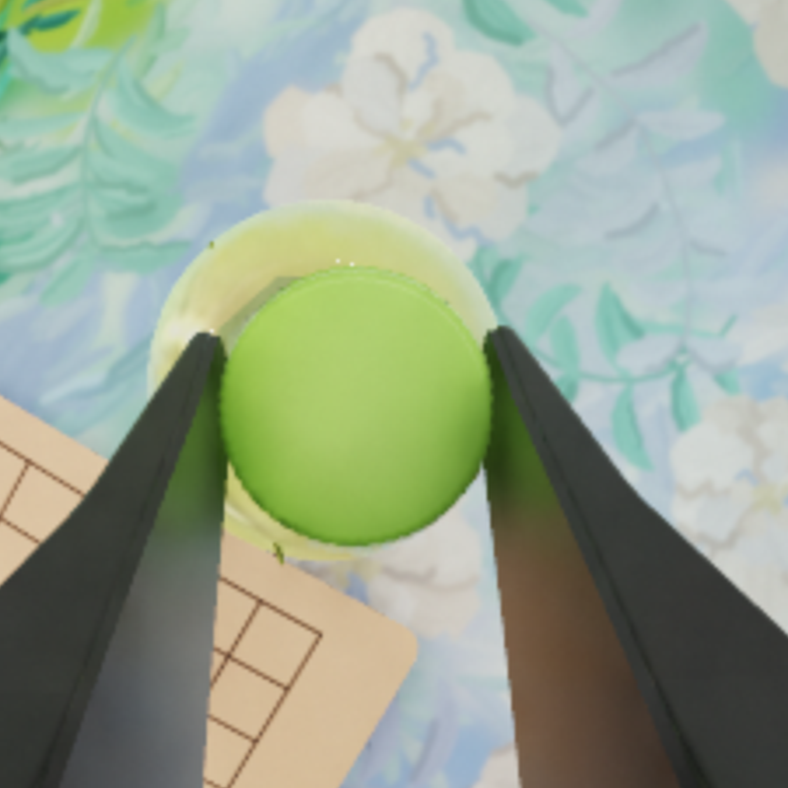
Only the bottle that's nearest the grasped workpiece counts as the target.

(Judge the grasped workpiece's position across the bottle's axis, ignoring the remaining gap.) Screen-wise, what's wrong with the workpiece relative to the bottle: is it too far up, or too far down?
It's too far down on the screen.
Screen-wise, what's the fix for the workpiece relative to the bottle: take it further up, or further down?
Take it further up on the screen.
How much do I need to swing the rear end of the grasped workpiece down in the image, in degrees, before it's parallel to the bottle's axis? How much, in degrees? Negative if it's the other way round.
-4
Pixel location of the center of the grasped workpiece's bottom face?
[355, 399]
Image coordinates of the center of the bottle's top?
[313, 374]
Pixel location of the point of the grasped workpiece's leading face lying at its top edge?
[355, 265]
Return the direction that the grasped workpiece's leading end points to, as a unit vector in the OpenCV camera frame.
[-0.01, -0.02, 1.00]
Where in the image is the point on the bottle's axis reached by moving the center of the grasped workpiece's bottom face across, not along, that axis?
[312, 374]
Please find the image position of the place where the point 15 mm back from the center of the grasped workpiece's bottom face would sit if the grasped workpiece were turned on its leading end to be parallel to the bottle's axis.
[355, 399]
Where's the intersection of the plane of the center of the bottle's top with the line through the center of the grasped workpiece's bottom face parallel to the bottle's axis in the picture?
[355, 399]
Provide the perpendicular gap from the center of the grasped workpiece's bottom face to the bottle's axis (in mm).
6.2 mm
